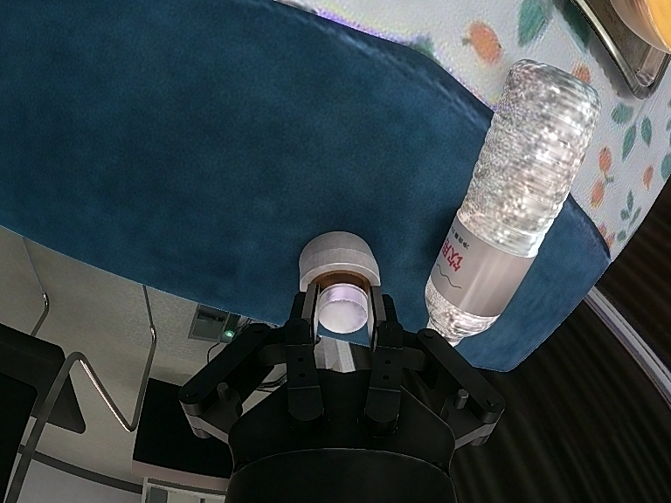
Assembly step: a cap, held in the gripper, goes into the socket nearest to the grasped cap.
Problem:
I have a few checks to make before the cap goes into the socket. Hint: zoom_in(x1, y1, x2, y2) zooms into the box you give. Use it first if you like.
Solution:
zoom_in(290, 250, 400, 360)
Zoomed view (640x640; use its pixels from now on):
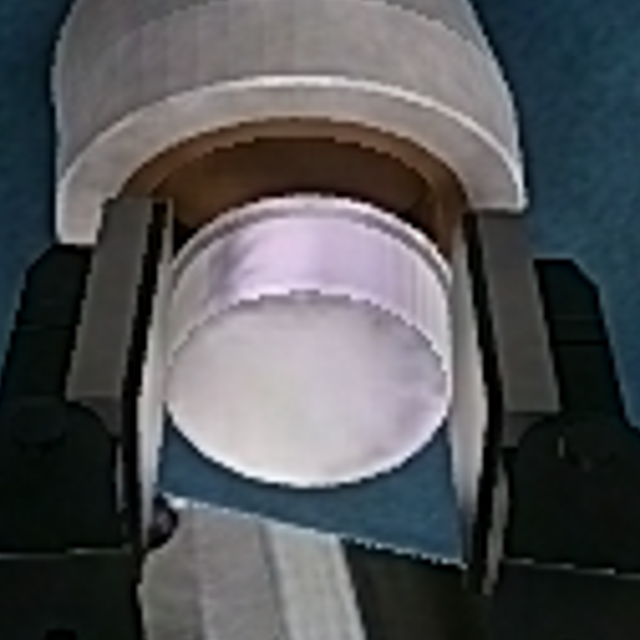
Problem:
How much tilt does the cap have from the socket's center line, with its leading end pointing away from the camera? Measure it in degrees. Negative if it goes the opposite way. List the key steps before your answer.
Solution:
Leading end at (309,304)
10 mm back along its center line: (308,370)
If it were straight, that would be at (312,384)
The difference has a component of 11.9 px closer to the camera
At about 4.71 px/mm, that's 11.9 / 4.71 = 2.5 mm
Its tail end leans asin(2.5 / 10) = 14° that way, so its leading end points farther from the camera
Answer: +14
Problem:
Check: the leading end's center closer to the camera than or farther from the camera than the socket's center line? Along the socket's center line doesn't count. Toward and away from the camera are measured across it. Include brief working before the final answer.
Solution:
Leading end at (309,304), socket at (290,226)
Gap along the axis ≈ 9.1 mm
Pushed straight in, it lands at (307,235)
Its miss has a component of 9.1 px farther from the camera
Scale that way ≈ 5.06 px/mm
Offset = 9.1 / 5.06 = 1.8 mm
Answer: Farther
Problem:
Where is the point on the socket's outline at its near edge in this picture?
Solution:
(286,136)
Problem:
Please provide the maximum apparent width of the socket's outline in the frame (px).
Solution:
301 px
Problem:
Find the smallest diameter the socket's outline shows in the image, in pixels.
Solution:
169 px
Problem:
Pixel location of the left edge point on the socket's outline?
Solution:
(140,232)
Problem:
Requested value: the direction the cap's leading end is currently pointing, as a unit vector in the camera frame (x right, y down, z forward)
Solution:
[0.04, -0.57, 0.82]
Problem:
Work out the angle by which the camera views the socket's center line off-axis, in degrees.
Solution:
56°
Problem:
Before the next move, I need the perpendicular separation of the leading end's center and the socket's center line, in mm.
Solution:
2.5 mm
